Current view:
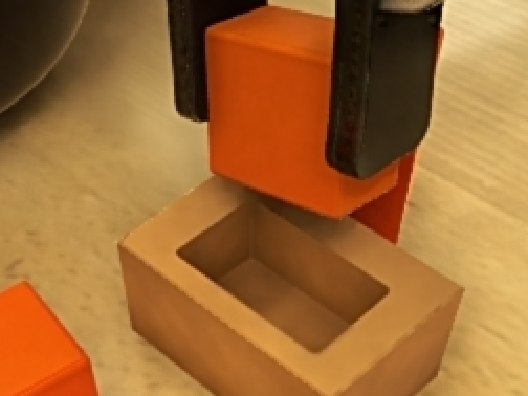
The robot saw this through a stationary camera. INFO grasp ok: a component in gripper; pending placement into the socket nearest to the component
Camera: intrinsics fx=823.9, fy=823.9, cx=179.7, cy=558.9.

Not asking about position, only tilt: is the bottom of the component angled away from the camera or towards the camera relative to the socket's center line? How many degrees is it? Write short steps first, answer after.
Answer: If it were straight, the component would be seen about 52° from end-on
It's seen about 66° from end-on
Its back end leans 66 - 52 = 14° away from the camera, so its bottom points towards the camera
=> towards, 14 degrees
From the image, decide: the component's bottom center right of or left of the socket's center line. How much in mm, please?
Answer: right, 3.0 mm
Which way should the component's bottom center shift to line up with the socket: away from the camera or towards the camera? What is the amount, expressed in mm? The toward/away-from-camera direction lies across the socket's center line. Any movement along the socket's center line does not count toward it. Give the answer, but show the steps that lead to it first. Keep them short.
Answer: Bottom at [300, 180], socket at [280, 271]
Gap along the axis ≈ 7.6 mm
Pushed straight in, it lands at [298, 210]
Its miss has a component of 60.9 px away from the camera
Scale that way ≈ 3.33 px/mm
Offset = 60.9 / 3.33 = 18.3 mm
=> towards, 18.3 mm
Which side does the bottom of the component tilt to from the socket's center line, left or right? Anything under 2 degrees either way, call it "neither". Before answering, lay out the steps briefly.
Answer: Bottom at [300, 180]
20 mm back along its center line: [301, 76]
If it were straight, that would be at [306, 89]
The difference has a component of 5.7 px left
At about 5.26 px/mm, that's 5.7 / 5.26 = 1.1 mm
Its back end leans asin(1.1 / 20) = 3° that way, so its bottom points right
=> right
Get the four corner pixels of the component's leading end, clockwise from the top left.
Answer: [207, 174], [269, 144], [401, 187], [337, 223]
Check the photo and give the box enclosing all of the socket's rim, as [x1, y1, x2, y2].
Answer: [172, 197, 394, 355]
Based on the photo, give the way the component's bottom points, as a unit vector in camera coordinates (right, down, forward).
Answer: [0.10, 0.67, 0.74]
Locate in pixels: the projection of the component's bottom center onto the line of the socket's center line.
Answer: [282, 242]
